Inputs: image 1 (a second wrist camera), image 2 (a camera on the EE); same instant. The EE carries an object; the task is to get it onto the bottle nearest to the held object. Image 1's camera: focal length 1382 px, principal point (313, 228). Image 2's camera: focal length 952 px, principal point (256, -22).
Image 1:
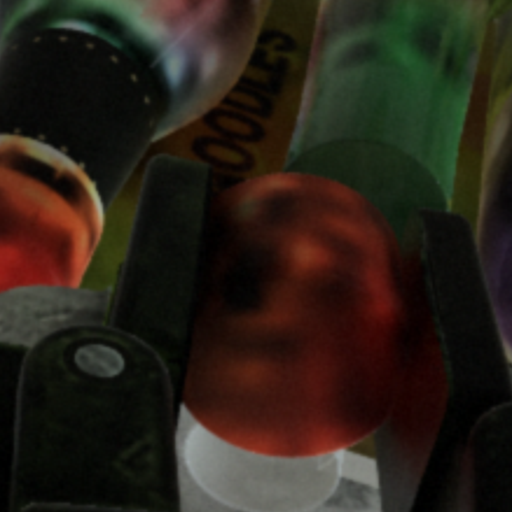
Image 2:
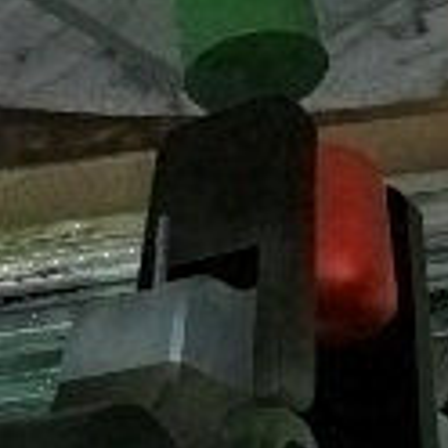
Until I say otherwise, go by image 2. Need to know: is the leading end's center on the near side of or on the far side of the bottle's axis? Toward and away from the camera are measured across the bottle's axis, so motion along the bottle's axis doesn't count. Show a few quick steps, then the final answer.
Image 2: leading end at (294, 187), bottle at (257, 76)
Image 1: leading end at (291, 267), bottle at (361, 212)
Let g be the gap along the axis, d the offset away from image 2's camera, and s the offset to the right in image 2
s ≈ 1.9 mm
In image 2 it looks 16.0 mm out along the axis: 0.83 g + 0.56 d = 16.0
In image 1 it looks -6.4 mm across the axis (right is positive): -0.84 d - 0.54 s = -6.4
Solving: g = 15.0 mm, d = 6.4 mm
Answer: far side

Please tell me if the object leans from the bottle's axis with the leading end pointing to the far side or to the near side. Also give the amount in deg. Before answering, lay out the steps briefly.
Leading end at (294, 187)
10 mm back along its center line: (297, 254)
If it were straight, that would be at (309, 255)
The difference has a component of 1.9 px to the near side
At about 3.15 px/mm, that's 1.9 / 3.15 = 0.6 mm
Its back end leans asin(0.6 / 10) = 3° that way, so its leading end points to the far side
Answer: far side, 3°

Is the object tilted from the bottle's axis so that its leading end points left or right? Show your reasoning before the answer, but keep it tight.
Leading end at (294, 187)
10 mm back along its center line: (297, 254)
If it were straight, that would be at (309, 255)
The difference has a component of 12.4 px left
At about 7.63 px/mm, that's 12.4 / 7.63 = 1.6 mm
Its back end leans asin(1.6 / 10) = 9° that way, so its leading end points right
Answer: right

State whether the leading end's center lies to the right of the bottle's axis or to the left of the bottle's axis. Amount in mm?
right, 1.9 mm
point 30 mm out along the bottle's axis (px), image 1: (325, 383)
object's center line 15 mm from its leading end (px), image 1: (289, 350)
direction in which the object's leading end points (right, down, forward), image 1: [0.00, -0.54, 0.84]
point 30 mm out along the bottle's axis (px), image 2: (298, 275)
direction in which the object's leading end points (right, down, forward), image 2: [0.00, -0.74, 0.68]
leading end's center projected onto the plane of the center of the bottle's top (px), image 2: (275, 97)
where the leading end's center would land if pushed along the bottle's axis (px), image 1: (311, 189)
